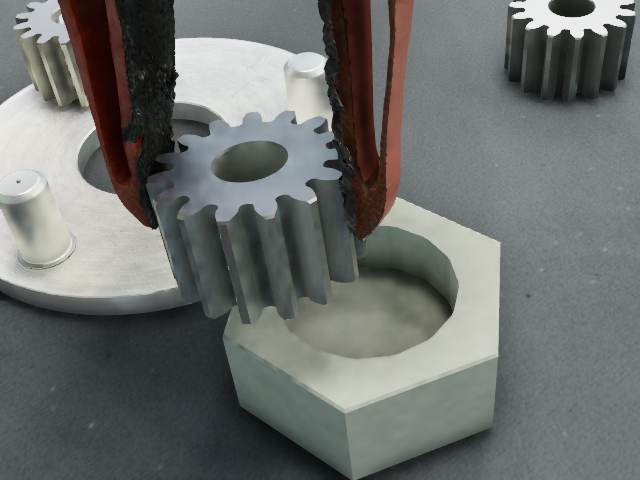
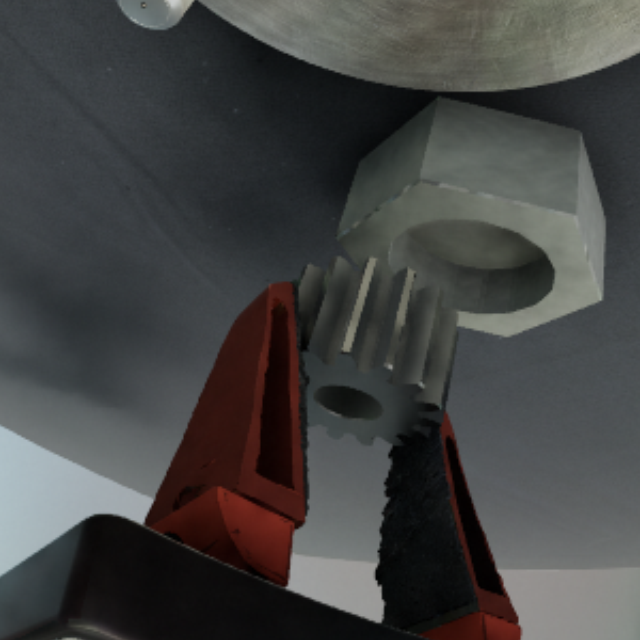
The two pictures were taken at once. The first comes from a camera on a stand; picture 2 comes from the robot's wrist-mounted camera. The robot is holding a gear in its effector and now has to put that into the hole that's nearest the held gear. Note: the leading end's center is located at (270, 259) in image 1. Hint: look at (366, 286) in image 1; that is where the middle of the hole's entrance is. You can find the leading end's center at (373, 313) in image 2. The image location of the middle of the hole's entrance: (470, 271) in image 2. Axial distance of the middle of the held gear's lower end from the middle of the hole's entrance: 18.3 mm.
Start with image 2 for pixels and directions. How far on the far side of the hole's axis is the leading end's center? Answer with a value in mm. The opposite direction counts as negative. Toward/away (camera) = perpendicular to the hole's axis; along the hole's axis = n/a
-0.9
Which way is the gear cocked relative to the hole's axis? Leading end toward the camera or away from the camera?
Away
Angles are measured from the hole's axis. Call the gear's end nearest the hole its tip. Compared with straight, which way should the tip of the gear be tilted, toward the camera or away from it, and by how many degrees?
Toward the camera, 7°
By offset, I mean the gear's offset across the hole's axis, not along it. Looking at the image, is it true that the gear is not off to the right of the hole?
Yes
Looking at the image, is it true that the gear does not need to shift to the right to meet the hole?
No
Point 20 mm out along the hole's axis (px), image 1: (361, 224)
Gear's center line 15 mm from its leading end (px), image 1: (258, 203)
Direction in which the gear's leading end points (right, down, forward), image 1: [0.13, 0.80, 0.59]
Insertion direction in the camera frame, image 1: [0.09, 0.72, 0.68]
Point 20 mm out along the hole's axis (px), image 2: (458, 340)
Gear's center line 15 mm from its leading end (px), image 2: (358, 365)
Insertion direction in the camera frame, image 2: [0.24, -0.78, 0.58]
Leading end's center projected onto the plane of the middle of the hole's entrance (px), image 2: (389, 251)
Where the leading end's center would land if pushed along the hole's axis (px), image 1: (280, 315)
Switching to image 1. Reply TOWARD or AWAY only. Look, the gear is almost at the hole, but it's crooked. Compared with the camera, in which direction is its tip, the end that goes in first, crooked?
TOWARD
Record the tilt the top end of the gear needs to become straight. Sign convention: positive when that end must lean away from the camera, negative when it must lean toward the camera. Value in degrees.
-7°
